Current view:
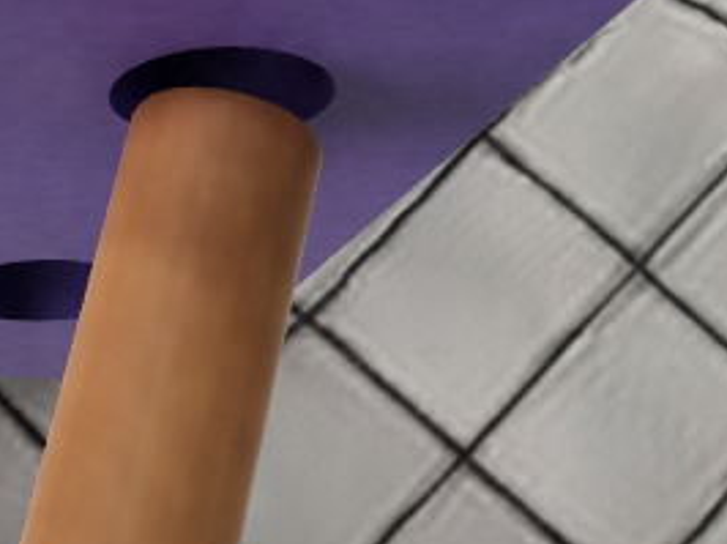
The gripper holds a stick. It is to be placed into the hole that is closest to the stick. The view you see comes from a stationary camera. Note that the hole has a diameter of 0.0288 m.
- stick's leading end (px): (229, 131)
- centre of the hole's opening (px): (222, 94)
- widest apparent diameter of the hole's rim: 227 px
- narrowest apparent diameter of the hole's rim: 91 px
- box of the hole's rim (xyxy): [108, 46, 335, 138]
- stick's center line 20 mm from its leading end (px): (195, 275)
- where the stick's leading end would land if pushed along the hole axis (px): (227, 93)
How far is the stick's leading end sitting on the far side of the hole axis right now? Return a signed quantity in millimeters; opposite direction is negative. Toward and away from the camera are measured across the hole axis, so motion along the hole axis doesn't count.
-0.2
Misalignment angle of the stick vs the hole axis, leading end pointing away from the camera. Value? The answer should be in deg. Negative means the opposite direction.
4.2
